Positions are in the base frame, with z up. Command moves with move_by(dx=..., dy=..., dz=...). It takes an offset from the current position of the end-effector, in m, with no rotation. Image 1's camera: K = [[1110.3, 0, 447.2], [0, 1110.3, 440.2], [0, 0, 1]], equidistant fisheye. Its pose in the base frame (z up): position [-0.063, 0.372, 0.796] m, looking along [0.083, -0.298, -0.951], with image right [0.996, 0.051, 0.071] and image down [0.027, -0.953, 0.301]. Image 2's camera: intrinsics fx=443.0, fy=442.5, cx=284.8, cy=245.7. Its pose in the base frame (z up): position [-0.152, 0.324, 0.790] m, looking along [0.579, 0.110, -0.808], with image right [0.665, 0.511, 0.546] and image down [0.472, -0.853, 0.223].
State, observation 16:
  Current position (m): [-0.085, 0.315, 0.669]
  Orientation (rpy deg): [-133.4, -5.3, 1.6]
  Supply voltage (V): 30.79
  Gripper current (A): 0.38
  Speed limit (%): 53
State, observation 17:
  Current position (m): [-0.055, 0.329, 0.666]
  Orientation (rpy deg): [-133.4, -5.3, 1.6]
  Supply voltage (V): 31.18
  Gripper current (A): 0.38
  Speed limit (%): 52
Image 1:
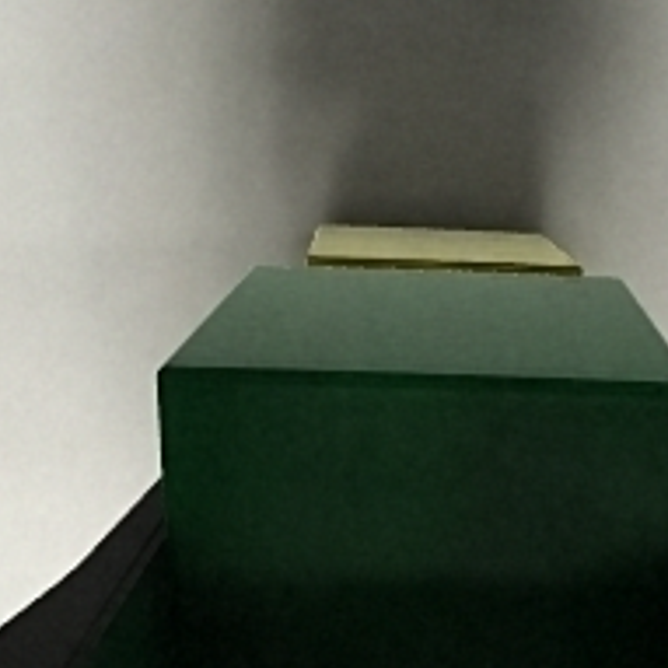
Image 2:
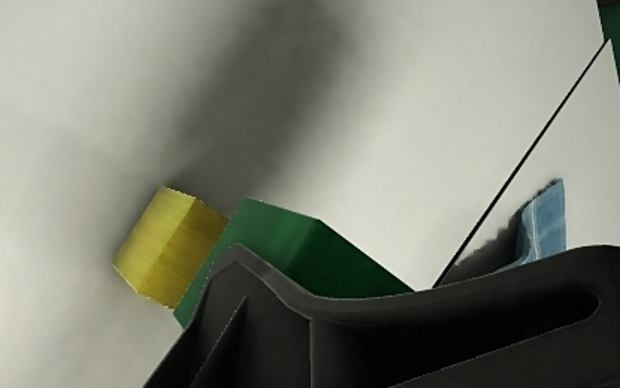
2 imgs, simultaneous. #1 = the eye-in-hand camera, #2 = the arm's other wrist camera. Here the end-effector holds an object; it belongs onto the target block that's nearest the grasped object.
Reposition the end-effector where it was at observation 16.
move_by(dx=-0.030, dy=-0.014, dz=0.003)
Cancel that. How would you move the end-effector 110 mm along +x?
move_by(dx=0.110, dy=0.000, dz=0.000)
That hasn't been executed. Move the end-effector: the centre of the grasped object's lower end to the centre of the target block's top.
move_by(dx=0.005, dy=-0.006, dz=-0.049)
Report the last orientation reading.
[-133.4, -5.3, 1.6]
